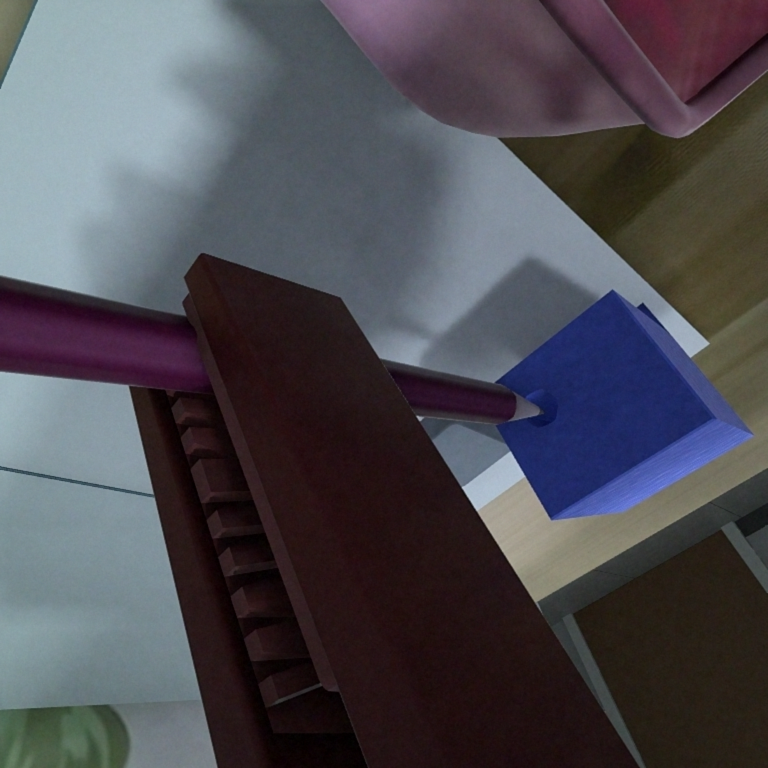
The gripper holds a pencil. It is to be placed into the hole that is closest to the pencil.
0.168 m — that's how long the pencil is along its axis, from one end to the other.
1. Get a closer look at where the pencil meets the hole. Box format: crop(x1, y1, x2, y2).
crop(470, 350, 590, 470)
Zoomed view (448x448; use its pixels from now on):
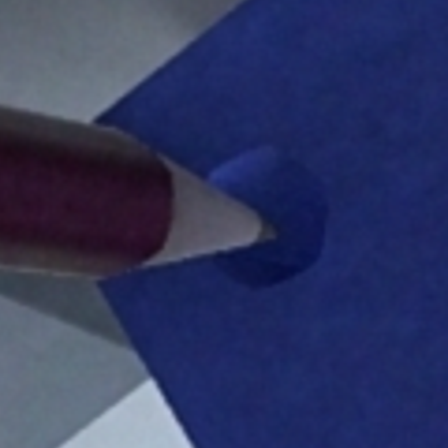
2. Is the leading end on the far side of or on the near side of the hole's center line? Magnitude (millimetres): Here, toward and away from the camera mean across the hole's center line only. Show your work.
Leading end at [273, 231], hole at [261, 218]
Gap along the axis ≈ 2.6 mm
Pushed straight in, it lands at [290, 234]
Its miss has a component of 31.6 px to the near side
Scale that way ≈ 14.65 px/mm
Offset = 31.6 / 14.65 = 2.2 mm
Answer: 2.2 mm to the near side
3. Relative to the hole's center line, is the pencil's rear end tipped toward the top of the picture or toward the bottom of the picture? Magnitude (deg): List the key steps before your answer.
Leading end at [273, 231]
20 mm back along its center line: [122, 206]
If it were straight, that would be at [124, 197]
The difference has a component of 9.0 px toward the bottom of the picture
At about 17.78 px/mm, that's 9.0 / 17.78 = 0.5 mm
Its rear end leans asin(0.5 / 20) = 1° that way, so its leading end points toward the top of the picture
Answer: 1° down
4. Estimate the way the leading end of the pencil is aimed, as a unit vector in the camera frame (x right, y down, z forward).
[0.63, 0.11, 0.77]
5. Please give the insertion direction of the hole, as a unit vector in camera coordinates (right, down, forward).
[0.63, 0.13, 0.77]
